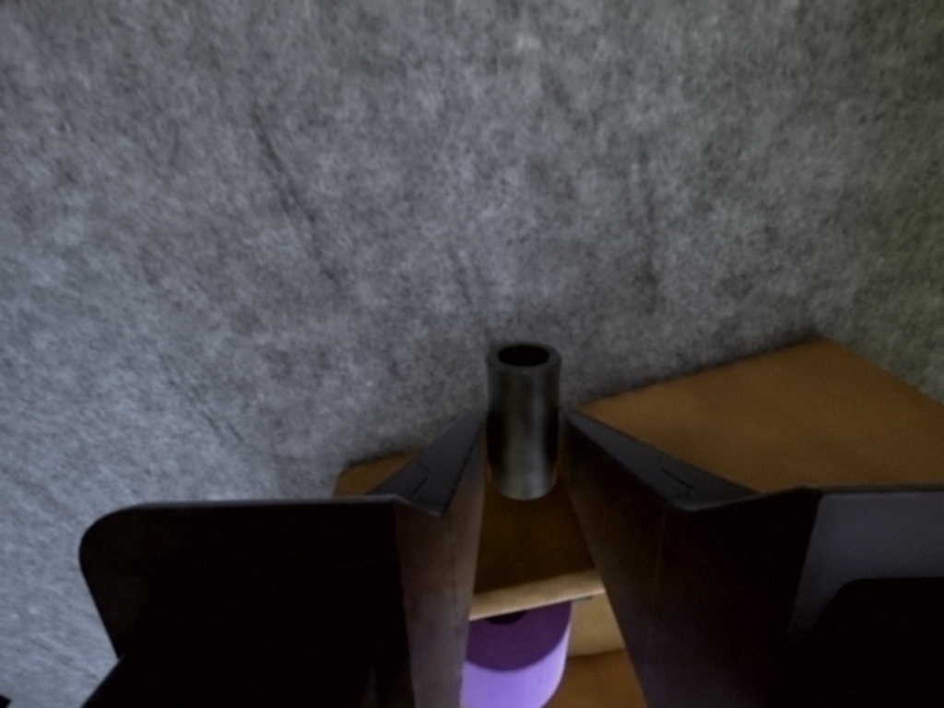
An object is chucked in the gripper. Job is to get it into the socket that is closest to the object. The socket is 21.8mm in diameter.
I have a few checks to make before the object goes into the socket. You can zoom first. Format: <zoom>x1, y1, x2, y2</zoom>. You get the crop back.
<zoom>190, 238, 660, 708</zoom>
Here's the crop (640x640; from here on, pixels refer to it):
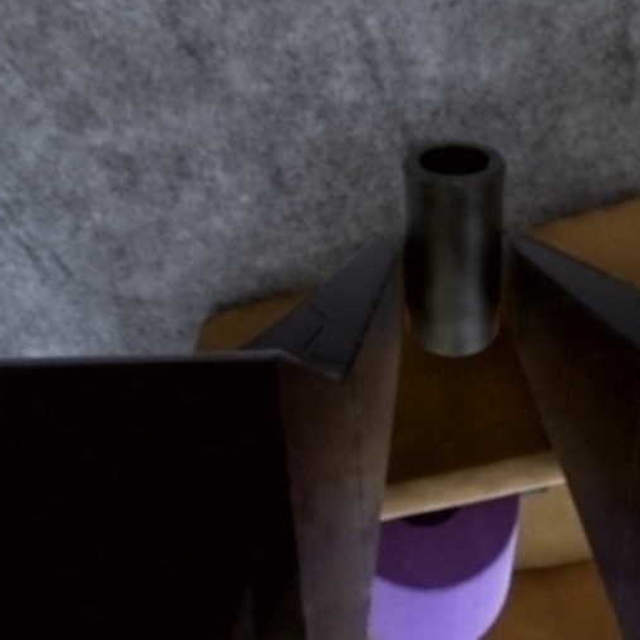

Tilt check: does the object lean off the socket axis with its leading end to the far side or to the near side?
Near side

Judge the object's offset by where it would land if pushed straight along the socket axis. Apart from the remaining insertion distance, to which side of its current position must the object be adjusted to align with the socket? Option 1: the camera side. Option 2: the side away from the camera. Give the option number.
2
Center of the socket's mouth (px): (422, 479)
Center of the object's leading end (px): (451, 325)
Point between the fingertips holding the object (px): (442, 261)
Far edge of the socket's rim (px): (423, 439)
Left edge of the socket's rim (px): (379, 476)
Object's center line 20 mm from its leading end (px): (452, 238)
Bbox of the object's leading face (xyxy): [405, 295, 497, 358]
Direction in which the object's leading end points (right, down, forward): [0.04, 0.91, 0.41]
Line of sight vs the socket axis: 30°
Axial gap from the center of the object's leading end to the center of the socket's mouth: 56.3 mm
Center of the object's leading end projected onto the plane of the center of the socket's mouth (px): (444, 489)
